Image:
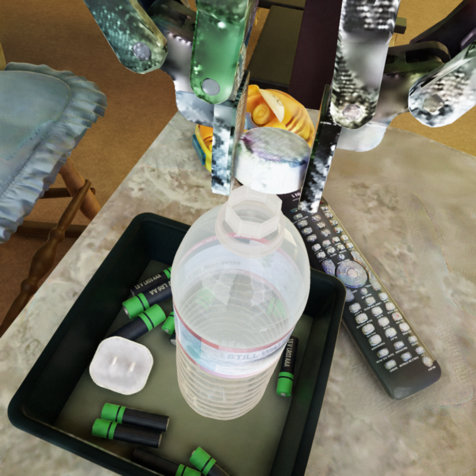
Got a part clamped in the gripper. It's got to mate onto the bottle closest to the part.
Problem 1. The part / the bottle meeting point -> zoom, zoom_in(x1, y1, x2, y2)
zoom_in(200, 140, 330, 270)
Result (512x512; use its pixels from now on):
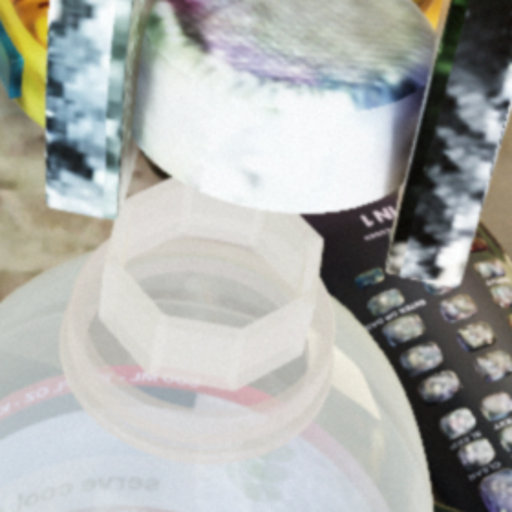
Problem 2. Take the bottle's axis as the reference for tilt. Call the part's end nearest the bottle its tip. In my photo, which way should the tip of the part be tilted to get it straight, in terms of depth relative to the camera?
Away from the camera
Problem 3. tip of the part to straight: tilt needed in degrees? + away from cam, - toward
+11°
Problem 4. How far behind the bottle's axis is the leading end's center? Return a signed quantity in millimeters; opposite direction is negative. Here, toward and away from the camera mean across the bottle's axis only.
+3
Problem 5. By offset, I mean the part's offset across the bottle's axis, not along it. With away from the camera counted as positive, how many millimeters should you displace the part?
-3 mm
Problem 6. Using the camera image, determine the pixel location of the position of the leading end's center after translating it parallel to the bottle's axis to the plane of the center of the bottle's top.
(250, 233)
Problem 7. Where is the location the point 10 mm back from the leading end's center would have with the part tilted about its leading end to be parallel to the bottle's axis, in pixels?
(291, 39)
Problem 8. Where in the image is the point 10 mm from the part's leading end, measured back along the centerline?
(292, 26)
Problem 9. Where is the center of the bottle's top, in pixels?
(215, 252)
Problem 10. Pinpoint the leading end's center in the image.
(273, 124)
